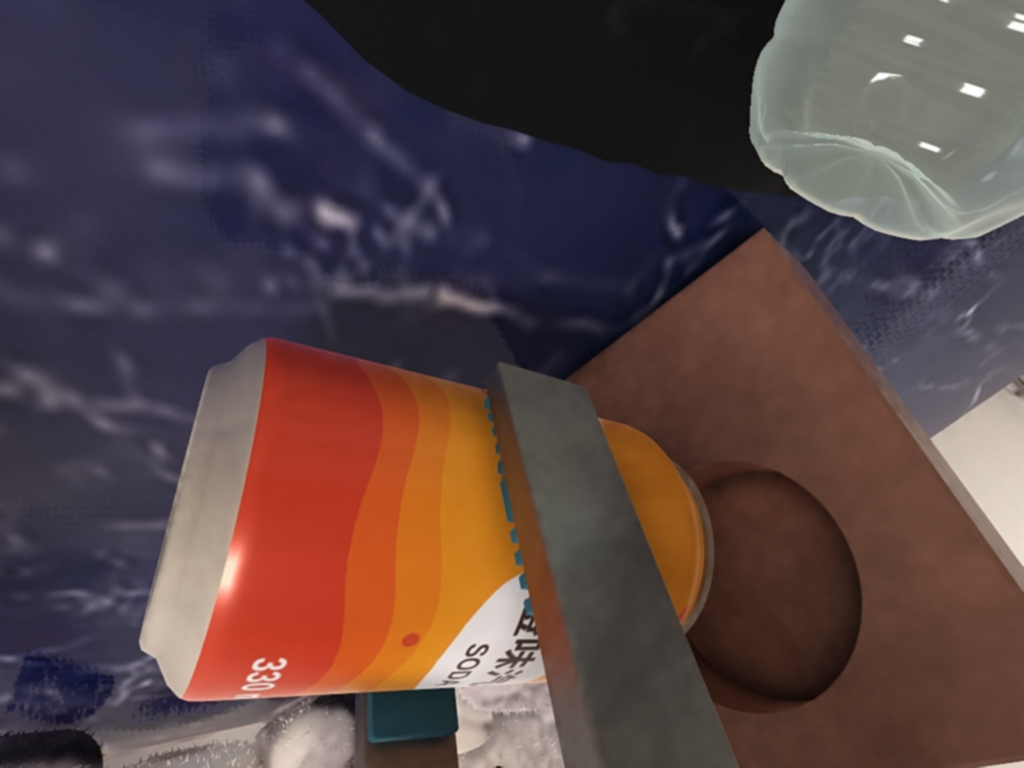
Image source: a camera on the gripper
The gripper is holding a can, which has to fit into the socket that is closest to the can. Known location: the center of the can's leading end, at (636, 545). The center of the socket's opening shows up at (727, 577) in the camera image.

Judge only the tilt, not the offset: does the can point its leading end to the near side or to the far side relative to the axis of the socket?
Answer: near side
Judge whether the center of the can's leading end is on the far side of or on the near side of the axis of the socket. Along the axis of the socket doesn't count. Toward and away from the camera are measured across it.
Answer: far side
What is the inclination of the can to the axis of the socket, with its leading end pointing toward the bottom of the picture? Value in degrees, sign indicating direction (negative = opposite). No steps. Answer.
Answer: +1
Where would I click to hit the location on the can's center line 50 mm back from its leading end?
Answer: (485, 530)
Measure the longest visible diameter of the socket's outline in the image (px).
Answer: 262 px
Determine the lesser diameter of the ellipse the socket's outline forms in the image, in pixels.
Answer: 221 px
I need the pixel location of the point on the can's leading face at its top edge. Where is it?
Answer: (637, 452)
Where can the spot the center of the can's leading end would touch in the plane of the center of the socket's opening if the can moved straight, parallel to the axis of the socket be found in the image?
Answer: (677, 549)
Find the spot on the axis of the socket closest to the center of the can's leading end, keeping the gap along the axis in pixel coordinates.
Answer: (688, 576)
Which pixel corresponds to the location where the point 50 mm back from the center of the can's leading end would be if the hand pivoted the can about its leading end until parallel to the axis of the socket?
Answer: (509, 534)
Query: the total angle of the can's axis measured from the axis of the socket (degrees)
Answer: 11°
